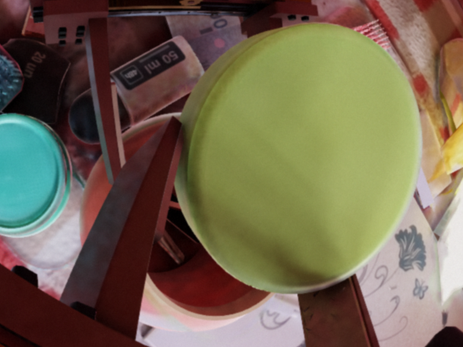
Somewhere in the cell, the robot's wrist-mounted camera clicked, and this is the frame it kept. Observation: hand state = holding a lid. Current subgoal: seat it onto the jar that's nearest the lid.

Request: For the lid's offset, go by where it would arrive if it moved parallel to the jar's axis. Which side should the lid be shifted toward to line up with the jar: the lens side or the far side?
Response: the lens side
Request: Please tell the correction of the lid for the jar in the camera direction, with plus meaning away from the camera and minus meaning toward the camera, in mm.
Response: -6 mm
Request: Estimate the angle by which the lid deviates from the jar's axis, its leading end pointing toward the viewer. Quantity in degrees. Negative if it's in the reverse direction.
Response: -3
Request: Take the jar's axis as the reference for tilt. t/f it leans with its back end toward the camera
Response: true
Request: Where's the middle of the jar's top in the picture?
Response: [224, 232]
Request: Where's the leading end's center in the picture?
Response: [300, 157]
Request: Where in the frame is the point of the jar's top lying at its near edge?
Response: [131, 231]
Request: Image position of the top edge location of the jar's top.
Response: [227, 139]
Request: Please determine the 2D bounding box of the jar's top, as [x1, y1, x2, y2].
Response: [132, 141, 300, 321]
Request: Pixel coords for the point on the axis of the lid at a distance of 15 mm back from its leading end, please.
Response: [326, 166]
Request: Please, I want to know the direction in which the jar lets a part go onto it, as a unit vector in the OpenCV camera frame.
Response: [-0.56, 0.08, 0.82]
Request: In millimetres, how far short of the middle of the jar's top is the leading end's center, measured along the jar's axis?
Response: 46 mm
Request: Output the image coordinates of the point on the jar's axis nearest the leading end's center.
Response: [282, 244]
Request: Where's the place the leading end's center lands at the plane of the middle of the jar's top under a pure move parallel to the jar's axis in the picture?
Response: [239, 166]
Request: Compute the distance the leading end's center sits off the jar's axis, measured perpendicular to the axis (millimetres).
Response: 29 mm
